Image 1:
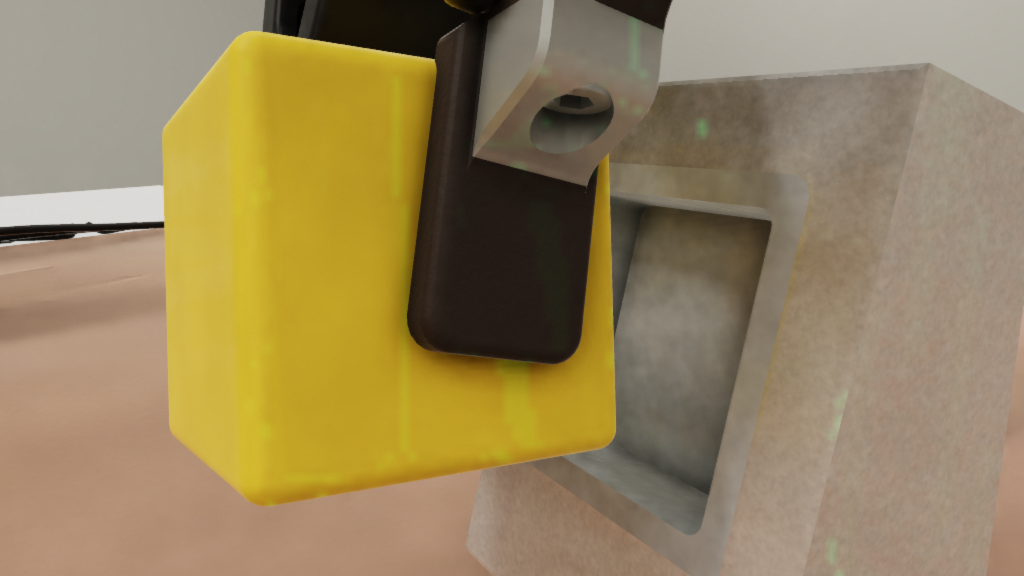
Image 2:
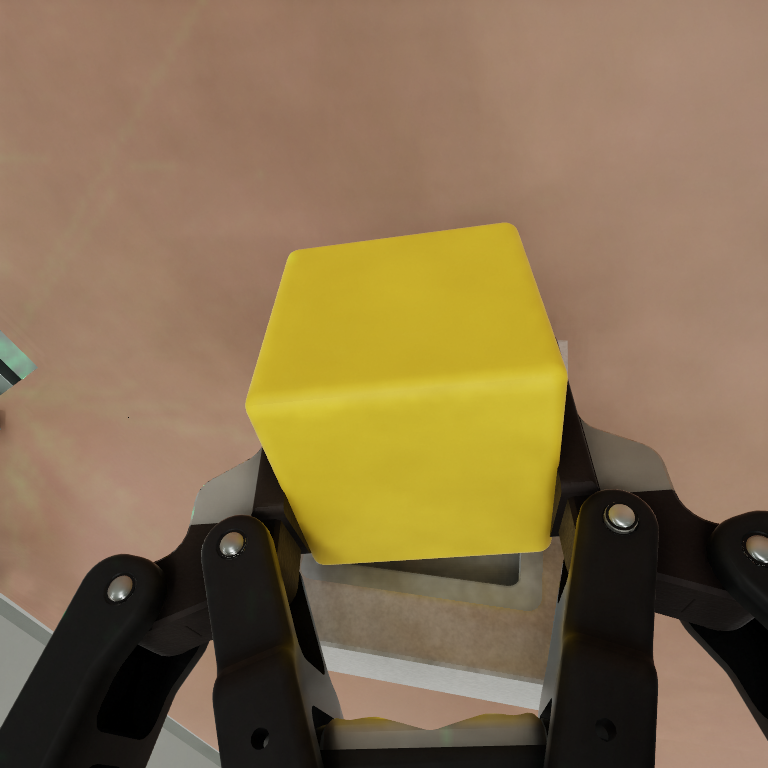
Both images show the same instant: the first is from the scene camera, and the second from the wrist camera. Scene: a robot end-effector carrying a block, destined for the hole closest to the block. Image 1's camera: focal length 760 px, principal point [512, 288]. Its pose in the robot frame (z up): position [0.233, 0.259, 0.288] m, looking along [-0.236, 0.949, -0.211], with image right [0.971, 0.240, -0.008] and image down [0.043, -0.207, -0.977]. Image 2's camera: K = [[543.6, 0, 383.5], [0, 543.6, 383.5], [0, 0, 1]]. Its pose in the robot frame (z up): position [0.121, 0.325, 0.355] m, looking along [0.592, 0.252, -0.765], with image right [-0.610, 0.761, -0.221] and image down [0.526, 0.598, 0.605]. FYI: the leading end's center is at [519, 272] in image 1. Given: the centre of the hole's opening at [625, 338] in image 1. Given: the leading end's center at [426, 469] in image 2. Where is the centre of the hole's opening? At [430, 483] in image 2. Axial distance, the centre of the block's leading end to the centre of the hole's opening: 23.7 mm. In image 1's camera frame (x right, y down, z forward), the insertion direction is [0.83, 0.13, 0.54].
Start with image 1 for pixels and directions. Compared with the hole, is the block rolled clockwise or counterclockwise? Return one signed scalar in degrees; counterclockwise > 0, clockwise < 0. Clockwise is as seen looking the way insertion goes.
11

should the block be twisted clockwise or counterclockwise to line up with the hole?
clockwise

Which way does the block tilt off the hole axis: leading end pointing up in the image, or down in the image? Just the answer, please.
Up

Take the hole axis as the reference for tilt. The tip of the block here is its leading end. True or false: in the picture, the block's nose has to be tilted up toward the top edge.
False

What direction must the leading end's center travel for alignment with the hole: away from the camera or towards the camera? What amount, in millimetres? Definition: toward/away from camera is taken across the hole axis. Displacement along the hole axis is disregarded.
Towards, 1.4 mm

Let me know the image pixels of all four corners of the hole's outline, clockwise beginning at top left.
[571, 186], [775, 209], [697, 542], [520, 429]

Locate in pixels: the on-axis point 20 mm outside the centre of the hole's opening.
[534, 327]

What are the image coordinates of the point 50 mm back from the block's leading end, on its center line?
[197, 275]

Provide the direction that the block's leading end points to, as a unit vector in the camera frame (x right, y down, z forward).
[0.84, -0.02, 0.54]

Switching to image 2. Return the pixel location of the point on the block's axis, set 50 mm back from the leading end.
[398, 298]

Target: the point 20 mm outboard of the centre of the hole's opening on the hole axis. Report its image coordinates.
[423, 446]

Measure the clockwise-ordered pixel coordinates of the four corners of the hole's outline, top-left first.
[362, 405], [526, 416], [519, 587], [321, 560]

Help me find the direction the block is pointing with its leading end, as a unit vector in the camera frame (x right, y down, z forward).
[0.15, 0.73, 0.67]

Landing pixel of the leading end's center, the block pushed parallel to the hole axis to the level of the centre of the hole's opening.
[434, 512]

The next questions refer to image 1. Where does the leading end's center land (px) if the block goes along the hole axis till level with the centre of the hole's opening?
[627, 290]
